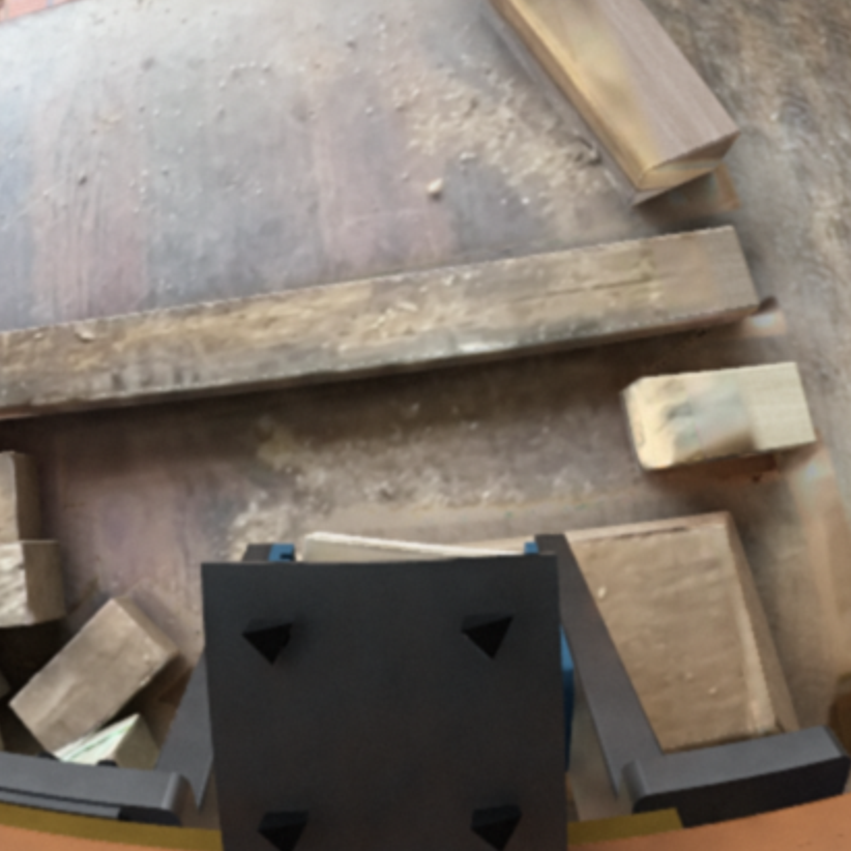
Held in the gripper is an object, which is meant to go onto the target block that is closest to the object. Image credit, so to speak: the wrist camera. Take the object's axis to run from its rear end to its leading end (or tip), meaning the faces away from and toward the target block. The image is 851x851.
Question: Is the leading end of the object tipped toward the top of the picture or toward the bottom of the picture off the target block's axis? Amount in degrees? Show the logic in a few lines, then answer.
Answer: Leading end at (414, 601)
10 mm back along its center line: (412, 607)
If it were straight, that would be at (412, 606)
The difference has a component of 0.7 px toward the bottom of the picture
At about 5.0 px/mm, that's 0.7 / 5.0 = 0.1 mm
Its rear end leans asin(0.1 / 10) = 1° that way, so its leading end points toward the top of the picture
Answer: Up, 1°

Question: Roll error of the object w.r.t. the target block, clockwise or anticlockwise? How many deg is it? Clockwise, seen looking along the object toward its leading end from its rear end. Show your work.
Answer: Across its leading end, its midline runs from (309, 588) to (520, 609)
Matched to the target block, that would run from (309, 608) to (519, 590)
So it's rolled about 11° clockwise
Answer: Clockwise, 11°

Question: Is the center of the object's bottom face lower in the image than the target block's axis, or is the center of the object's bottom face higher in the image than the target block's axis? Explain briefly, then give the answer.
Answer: Leading end at (414, 601), target block at (516, 671)
Gap along the axis ≈ 16.5 mm
Pushed straight on, it lands at (416, 593)
Its miss has a component of 78.9 px toward the top of the picture
Scale that way ≈ 4.27 px/mm
Offset = 78.9 / 4.27 = 18.5 mm
Answer: Higher

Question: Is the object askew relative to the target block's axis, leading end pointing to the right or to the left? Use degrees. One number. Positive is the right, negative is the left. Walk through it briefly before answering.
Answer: Leading end at (414, 601)
10 mm back along its center line: (412, 607)
If it were straight, that would be at (412, 606)
The difference has a component of 0.4 px to the right
At about 5.17 px/mm, that's 0.4 / 5.17 = 0.1 mm
Its rear end leans asin(0.1 / 10) = 1° that way, so its leading end points to the left
Answer: -1

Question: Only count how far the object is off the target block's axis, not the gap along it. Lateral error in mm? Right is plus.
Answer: -22.3 mm
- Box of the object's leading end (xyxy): [303, 531, 525, 666]
